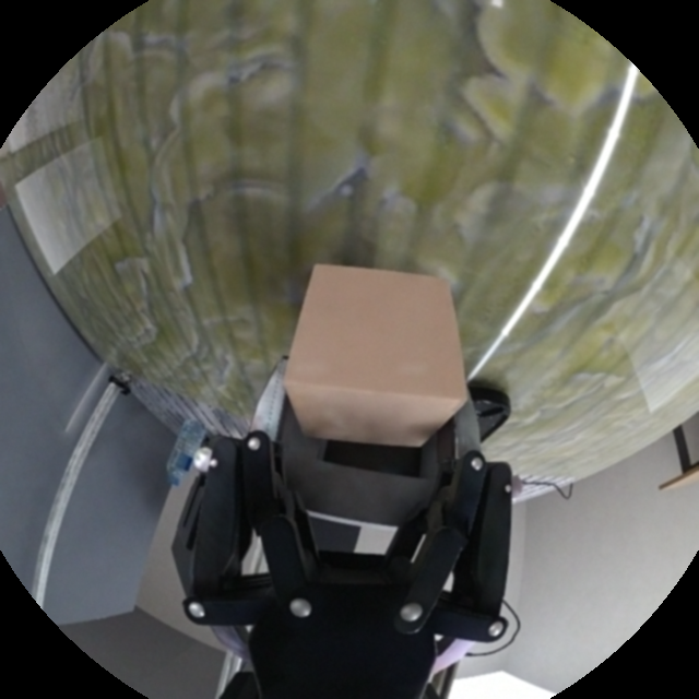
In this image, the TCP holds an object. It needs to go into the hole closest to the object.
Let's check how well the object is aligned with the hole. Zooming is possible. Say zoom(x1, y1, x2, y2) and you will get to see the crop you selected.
zoom(210, 270, 470, 530)
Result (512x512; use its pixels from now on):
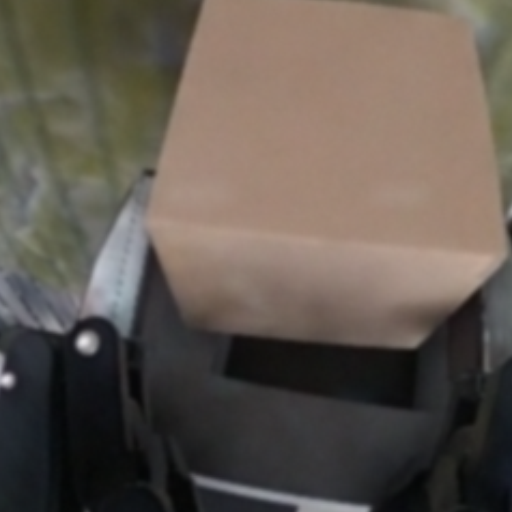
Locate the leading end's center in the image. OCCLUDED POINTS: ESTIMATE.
(309, 238)
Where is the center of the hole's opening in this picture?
(346, 292)
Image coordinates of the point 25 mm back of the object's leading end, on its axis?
(318, 194)
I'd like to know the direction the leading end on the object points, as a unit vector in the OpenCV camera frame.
[-0.04, 0.56, 0.83]
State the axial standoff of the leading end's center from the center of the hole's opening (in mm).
4
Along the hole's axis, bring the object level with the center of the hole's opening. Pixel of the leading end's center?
(307, 246)
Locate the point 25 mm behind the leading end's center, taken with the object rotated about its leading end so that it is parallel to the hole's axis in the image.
(319, 187)
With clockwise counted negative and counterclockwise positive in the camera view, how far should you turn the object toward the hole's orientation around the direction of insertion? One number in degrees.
-6°
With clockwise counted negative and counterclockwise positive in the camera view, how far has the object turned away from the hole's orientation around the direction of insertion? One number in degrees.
+6°
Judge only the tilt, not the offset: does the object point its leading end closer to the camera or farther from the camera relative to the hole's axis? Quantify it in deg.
5° farther
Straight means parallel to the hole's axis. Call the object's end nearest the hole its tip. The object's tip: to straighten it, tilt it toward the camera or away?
Toward, by 5°.
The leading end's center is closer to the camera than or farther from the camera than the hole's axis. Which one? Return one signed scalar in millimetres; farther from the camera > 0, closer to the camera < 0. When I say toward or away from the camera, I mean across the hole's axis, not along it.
11
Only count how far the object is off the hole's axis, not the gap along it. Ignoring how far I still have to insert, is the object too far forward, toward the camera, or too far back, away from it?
It's too far back.
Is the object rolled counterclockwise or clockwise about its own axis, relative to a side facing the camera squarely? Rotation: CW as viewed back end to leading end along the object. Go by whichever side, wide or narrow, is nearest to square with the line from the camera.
Counterclockwise
